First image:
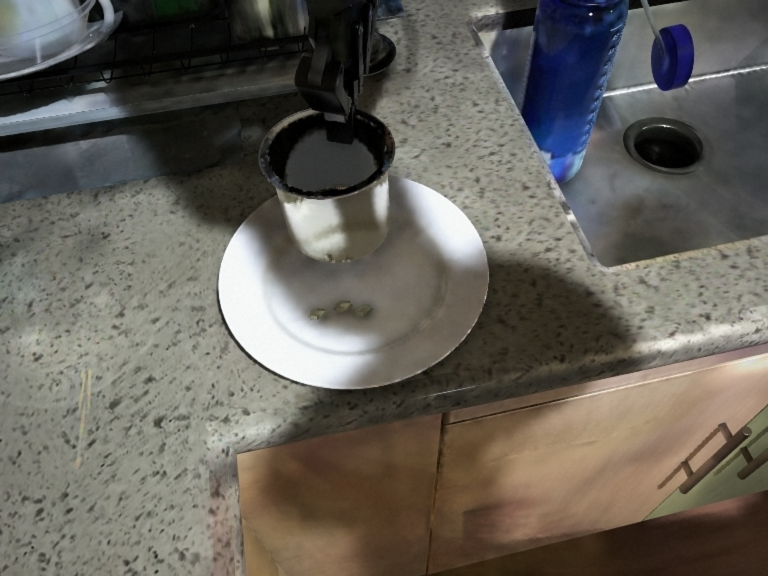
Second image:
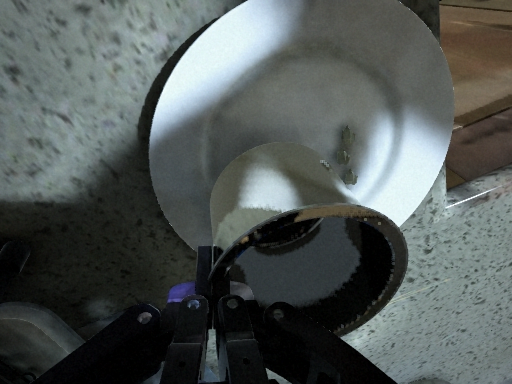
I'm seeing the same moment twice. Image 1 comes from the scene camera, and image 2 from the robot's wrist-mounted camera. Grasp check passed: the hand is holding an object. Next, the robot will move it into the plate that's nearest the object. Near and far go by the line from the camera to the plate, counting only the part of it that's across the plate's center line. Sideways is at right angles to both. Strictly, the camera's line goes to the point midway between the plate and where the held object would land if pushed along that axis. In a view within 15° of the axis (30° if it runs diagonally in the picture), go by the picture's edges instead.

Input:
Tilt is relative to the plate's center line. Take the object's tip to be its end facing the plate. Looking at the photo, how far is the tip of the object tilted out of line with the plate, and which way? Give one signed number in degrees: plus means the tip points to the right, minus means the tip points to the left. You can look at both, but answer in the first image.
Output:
2°
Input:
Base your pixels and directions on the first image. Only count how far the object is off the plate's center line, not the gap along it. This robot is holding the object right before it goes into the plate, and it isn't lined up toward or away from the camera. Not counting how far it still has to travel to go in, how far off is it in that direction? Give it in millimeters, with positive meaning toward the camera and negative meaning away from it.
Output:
-33 mm
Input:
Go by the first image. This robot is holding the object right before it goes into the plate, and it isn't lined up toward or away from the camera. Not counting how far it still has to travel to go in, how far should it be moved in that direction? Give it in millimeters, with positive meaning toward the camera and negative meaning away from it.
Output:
+33 mm
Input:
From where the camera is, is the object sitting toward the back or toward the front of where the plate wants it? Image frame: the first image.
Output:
back
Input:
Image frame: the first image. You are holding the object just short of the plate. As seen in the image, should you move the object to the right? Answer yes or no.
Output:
Yes
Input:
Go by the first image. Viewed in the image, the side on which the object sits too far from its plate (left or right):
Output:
Left
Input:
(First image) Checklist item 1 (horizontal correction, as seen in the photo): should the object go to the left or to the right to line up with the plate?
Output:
Right
